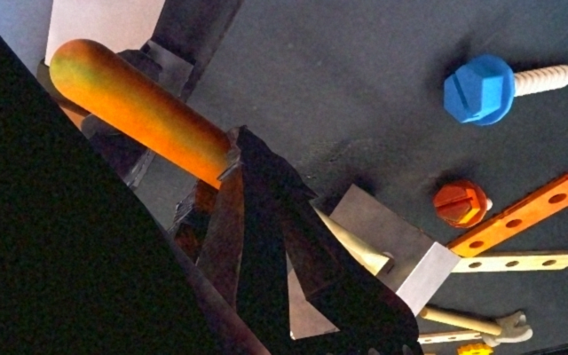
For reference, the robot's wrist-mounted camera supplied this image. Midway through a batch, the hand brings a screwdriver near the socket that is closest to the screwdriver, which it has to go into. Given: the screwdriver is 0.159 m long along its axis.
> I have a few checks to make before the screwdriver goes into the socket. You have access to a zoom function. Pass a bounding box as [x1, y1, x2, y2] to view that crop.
[320, 200, 440, 320]
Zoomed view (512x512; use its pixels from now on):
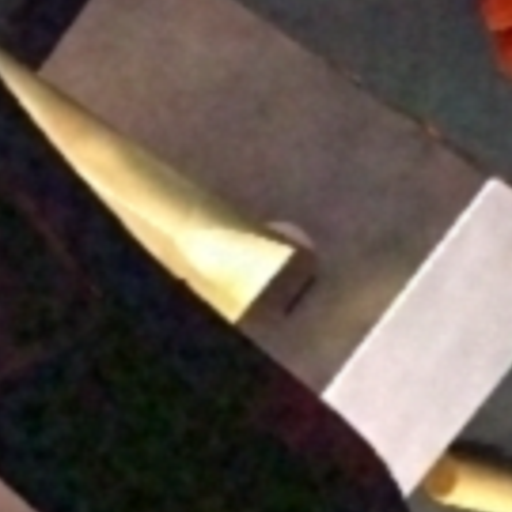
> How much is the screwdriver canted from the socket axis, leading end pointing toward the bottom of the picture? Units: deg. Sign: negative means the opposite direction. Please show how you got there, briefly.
Leading end at [258, 281]
30 mm back along its center line: [99, 177]
If it were straight, that would be at [90, 199]
The difference has a component of 24.0 px toward the top of the picture
At about 8.94 px/mm, that's 24.0 / 8.94 = 2.7 mm
Its rear end leans asin(2.7 / 30) = 5° that way, so its leading end points toward the bottom of the picture
=> 5
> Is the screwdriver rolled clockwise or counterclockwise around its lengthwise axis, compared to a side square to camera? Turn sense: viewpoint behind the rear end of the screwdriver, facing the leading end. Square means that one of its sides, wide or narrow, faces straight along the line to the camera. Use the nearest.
Clockwise
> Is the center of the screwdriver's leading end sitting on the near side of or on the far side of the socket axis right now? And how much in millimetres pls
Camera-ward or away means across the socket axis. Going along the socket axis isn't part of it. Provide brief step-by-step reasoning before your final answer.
Leading end at [258, 281], socket at [268, 277]
Gap along the axis ≈ 10.5 mm
Pushed straight in, it lands at [310, 306]
Its miss has a component of 49.9 px to the near side
Scale that way ≈ 6.63 px/mm
Offset = 49.9 / 6.63 = 7.5 mm
=> 7.5 mm to the near side
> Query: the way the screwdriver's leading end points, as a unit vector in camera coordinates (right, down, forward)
[0.74, 0.52, 0.43]
